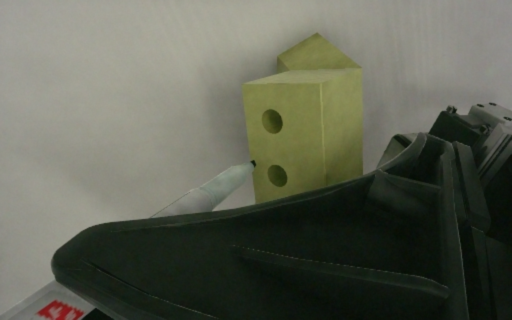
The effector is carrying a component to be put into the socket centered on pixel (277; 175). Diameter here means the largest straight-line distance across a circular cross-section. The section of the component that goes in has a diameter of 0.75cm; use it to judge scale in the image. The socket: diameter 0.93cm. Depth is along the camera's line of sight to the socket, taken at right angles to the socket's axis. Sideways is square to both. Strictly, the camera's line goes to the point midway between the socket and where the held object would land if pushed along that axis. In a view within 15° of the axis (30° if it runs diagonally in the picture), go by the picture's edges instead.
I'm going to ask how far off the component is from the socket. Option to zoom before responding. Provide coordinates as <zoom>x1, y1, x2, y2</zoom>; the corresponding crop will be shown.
<zoom>200, 100, 310, 210</zoom>
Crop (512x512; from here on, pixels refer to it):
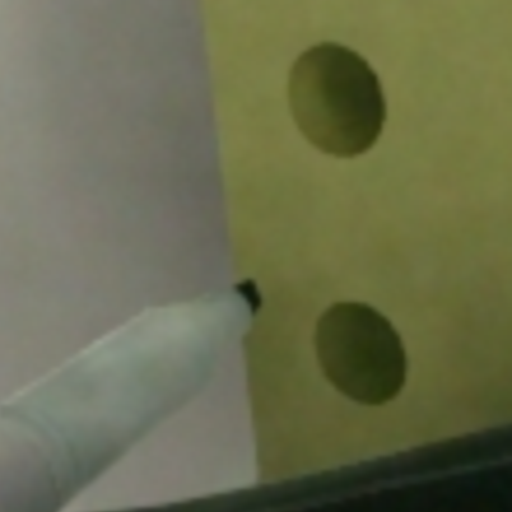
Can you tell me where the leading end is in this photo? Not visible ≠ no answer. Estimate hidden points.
[254, 292]
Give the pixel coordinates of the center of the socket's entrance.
[359, 353]
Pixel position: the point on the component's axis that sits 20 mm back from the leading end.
[116, 393]
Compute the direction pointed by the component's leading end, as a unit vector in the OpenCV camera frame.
[0.52, -0.37, 0.77]
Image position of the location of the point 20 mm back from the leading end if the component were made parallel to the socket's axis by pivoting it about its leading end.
[96, 381]
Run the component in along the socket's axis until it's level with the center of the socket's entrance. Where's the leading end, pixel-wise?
[268, 285]
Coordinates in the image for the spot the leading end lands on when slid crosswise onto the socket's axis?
[346, 362]
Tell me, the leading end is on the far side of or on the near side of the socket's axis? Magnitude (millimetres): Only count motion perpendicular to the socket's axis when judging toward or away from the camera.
Far side, 4.8 mm
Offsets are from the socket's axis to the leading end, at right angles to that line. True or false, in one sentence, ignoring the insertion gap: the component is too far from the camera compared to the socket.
True, it is too far from the camera.
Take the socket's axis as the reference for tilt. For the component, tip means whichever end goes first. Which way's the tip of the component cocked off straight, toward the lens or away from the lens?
Away
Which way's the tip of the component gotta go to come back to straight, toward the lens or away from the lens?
Toward
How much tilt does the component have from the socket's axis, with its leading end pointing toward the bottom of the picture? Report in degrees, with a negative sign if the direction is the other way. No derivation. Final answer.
-4
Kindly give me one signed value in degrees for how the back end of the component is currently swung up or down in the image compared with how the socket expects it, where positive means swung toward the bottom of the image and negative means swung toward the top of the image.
+4°
